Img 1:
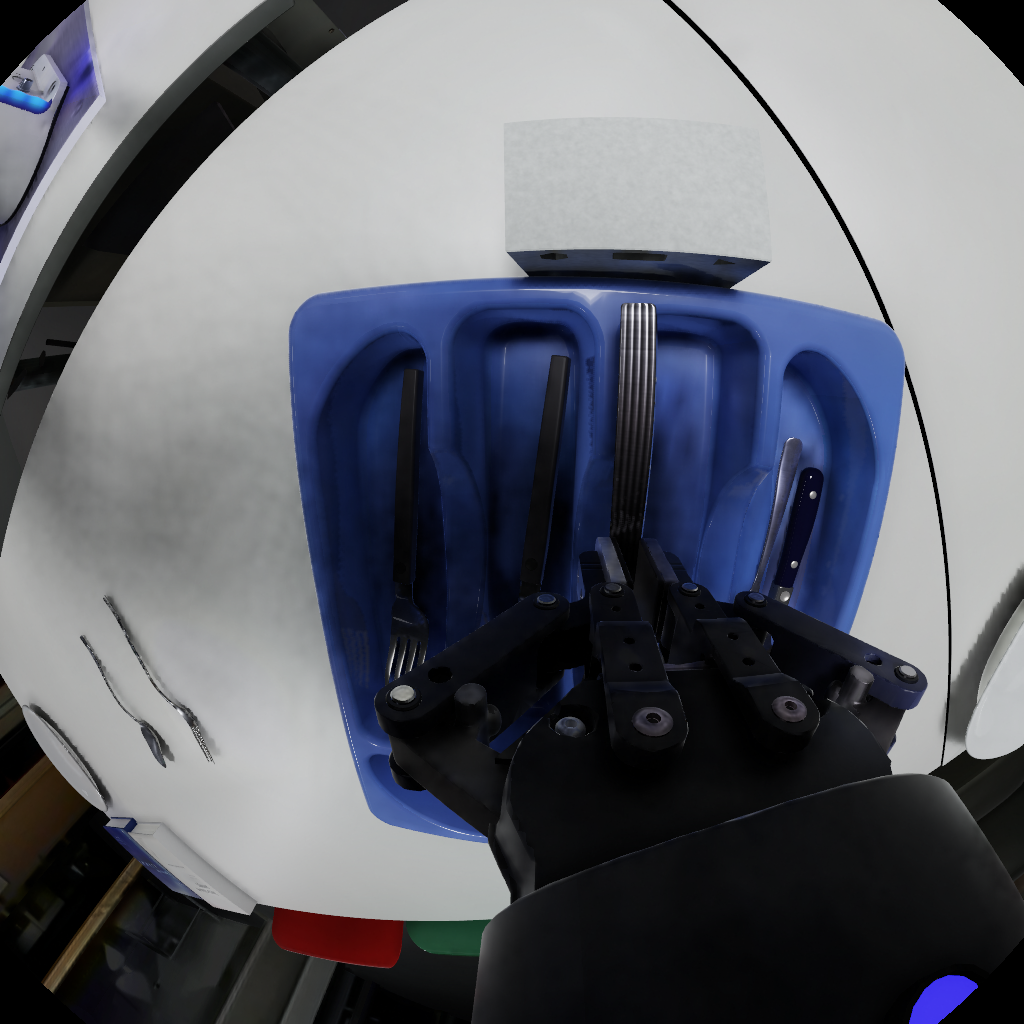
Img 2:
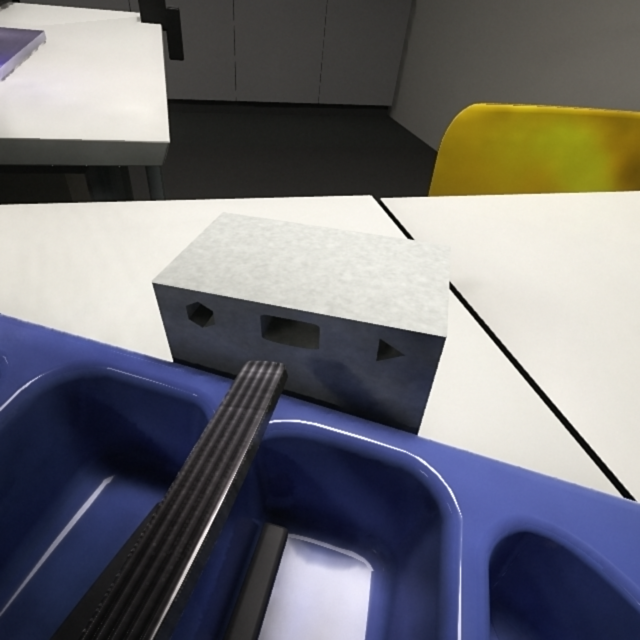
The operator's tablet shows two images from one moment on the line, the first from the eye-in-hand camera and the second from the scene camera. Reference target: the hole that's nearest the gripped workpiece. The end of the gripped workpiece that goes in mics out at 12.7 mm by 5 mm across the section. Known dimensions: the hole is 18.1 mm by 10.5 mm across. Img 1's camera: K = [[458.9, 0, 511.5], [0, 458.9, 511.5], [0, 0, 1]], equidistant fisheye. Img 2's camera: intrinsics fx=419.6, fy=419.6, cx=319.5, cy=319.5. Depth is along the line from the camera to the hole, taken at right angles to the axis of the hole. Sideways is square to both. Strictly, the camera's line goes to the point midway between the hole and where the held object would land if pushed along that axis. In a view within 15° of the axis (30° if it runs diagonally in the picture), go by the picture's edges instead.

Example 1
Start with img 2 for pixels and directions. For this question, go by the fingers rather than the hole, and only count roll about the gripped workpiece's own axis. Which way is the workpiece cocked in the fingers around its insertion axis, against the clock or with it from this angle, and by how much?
Against the clock, 20°
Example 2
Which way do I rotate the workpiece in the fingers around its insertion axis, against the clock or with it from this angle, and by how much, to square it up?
With the clock, 20°
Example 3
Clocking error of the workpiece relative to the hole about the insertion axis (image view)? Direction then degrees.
CCW 11 deg
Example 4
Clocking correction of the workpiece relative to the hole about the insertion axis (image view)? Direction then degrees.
CW 11 deg
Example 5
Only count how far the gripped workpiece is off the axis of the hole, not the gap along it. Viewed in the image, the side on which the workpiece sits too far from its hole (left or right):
Left
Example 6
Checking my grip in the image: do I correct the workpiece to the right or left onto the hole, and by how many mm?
Right, 1.2 mm
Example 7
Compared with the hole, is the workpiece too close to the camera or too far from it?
Too close
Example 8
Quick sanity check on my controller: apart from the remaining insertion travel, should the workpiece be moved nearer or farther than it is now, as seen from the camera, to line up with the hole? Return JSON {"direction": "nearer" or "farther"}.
{"direction": "farther"}
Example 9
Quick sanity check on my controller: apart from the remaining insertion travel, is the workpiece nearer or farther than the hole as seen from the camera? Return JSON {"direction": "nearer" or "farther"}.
{"direction": "nearer"}
